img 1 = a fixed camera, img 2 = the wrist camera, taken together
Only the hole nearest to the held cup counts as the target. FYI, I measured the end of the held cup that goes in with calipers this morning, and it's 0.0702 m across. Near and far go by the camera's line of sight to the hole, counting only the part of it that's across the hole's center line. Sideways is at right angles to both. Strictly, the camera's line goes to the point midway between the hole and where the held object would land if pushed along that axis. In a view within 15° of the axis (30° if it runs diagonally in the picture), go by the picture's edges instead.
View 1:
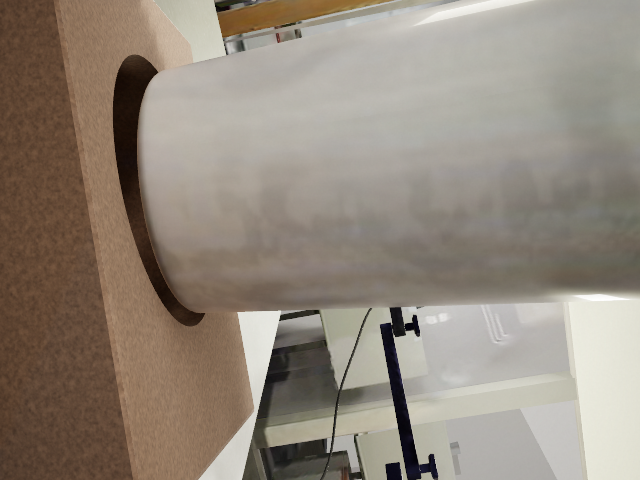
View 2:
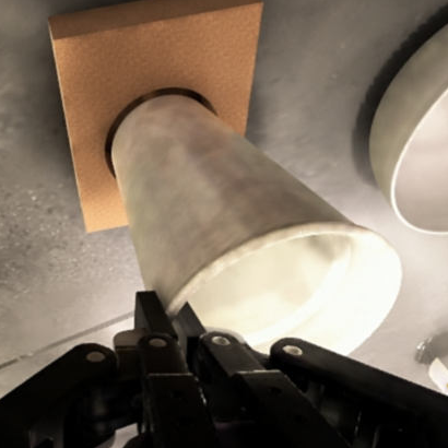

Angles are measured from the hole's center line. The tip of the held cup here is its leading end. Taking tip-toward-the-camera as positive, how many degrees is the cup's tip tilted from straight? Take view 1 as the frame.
-2 degrees
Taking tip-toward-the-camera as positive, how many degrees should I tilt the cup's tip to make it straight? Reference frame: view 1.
2 degrees
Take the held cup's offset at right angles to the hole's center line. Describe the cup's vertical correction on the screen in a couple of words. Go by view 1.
Move it up
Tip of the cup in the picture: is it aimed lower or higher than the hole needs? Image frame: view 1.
higher
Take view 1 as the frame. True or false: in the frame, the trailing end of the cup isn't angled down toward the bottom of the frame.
False
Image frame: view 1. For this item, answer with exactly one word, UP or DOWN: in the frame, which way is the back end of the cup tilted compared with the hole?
DOWN
